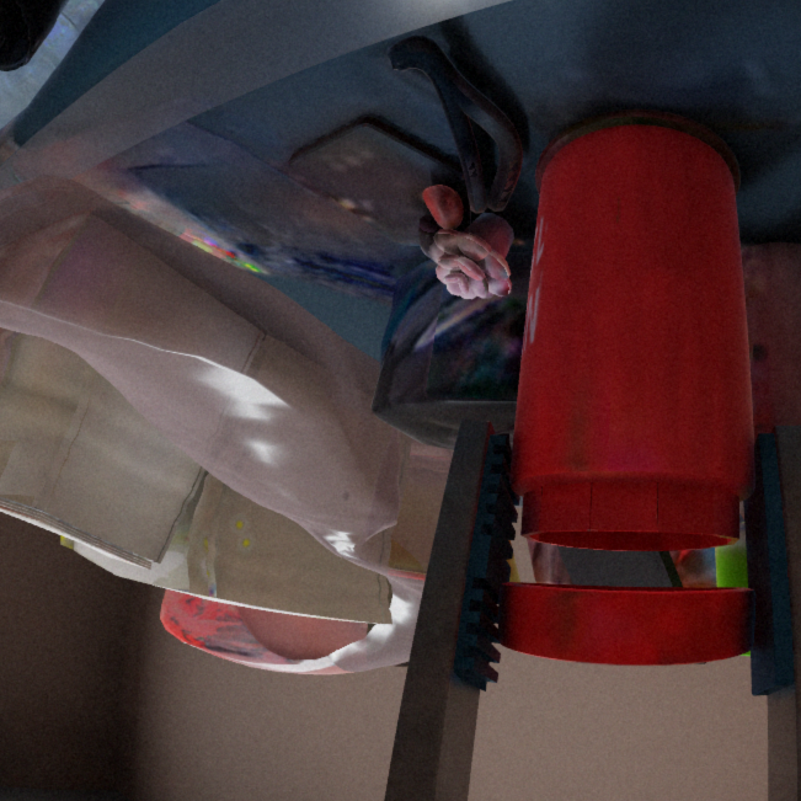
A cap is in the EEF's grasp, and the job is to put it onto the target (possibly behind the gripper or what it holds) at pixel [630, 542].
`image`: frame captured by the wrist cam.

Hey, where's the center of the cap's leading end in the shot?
[627, 588]
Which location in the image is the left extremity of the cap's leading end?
[502, 581]
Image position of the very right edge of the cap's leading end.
[753, 587]
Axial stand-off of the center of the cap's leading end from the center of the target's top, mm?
9.0 mm
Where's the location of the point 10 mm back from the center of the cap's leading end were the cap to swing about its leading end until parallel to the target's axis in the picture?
[625, 639]
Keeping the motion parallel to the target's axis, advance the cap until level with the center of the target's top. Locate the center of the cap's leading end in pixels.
[629, 542]
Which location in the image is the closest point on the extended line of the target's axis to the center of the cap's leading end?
[629, 588]
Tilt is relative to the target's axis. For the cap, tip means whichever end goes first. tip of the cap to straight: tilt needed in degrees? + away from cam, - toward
+2°
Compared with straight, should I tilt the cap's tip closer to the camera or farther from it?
Farther from the camera.
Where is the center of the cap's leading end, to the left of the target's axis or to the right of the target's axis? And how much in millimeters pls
0.3 mm left
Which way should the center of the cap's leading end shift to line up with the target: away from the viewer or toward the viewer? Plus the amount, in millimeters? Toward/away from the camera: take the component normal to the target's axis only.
Hard to tell from this view: probably between 6.0 mm toward and 5.0 mm away. I'd look again from closer, or from another side.
